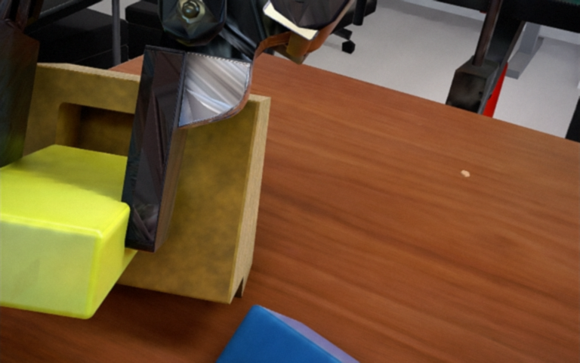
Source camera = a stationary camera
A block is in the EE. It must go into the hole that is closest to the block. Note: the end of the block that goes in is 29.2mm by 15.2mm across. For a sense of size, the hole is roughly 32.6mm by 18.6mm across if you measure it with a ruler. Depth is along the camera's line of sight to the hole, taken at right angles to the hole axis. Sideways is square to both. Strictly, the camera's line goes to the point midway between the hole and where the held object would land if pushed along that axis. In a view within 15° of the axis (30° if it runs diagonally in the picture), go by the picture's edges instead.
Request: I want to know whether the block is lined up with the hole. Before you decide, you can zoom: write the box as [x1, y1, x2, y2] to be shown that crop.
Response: [0, 40, 280, 320]
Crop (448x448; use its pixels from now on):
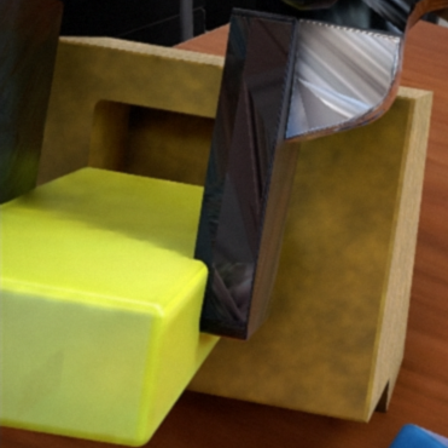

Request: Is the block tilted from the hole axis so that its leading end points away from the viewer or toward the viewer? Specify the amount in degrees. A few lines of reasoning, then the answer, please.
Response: If it were straight, the block would be seen about 23° from end-on
It's seen about 19° from end-on
Its tail end leans 23 - 19 = 4° toward the viewer, so its leading end points away from the viewer
Answer: Away, 4°

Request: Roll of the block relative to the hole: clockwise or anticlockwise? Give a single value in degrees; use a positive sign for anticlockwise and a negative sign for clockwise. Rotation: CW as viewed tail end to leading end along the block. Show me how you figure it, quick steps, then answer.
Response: Across its leading end, its midline runs from (75, 212) to (265, 244)
Matched to the hole, that would run from (75, 214) to (265, 242)
So it's rolled about 1° clockwise
Answer: -1

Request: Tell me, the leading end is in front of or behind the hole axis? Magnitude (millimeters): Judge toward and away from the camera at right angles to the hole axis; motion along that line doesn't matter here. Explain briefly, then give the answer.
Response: Leading end at (170, 228), hole at (188, 173)
Gap along the axis ≈ 4.7 mm
Pushed straight in, it lands at (181, 223)
Its miss has a component of 26.4 px away from the viewer
Scale that way ≈ 6.07 px/mm
Offset = 26.4 / 6.07 = 4.3 mm
Answer: Behind, 4.3 mm

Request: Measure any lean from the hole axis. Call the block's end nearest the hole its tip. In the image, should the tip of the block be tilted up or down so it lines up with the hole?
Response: down

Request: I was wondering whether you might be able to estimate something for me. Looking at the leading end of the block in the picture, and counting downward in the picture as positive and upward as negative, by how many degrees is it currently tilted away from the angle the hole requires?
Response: -4°

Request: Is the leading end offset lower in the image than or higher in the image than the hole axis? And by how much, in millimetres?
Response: Lower, 6.7 mm
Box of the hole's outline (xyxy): [83, 97, 296, 248]
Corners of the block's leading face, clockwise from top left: (80, 164), (271, 196), (258, 291), (71, 259)
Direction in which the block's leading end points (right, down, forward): [-0.01, -0.21, 0.98]
